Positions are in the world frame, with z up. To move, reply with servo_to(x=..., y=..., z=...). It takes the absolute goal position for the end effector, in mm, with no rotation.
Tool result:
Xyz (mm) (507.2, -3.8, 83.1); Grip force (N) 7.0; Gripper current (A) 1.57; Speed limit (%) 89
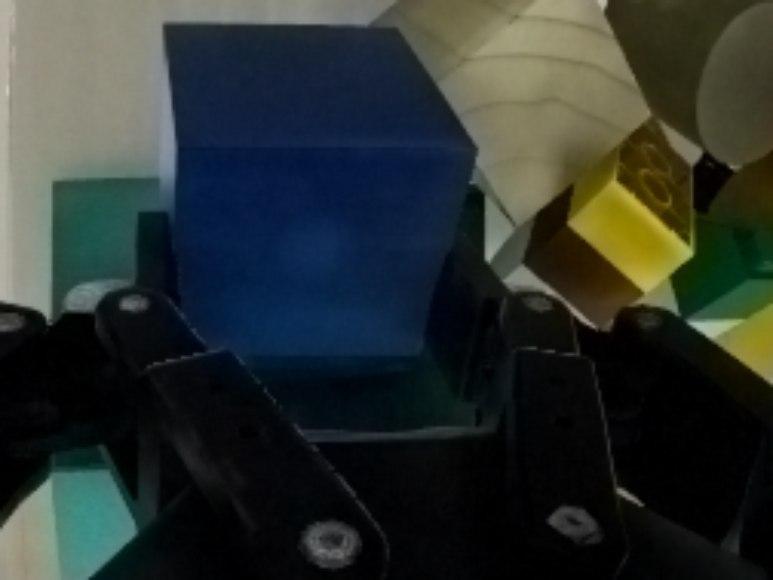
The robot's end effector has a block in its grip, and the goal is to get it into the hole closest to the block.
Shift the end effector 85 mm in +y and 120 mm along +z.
servo_to(x=507.2, y=81.2, z=203.1)
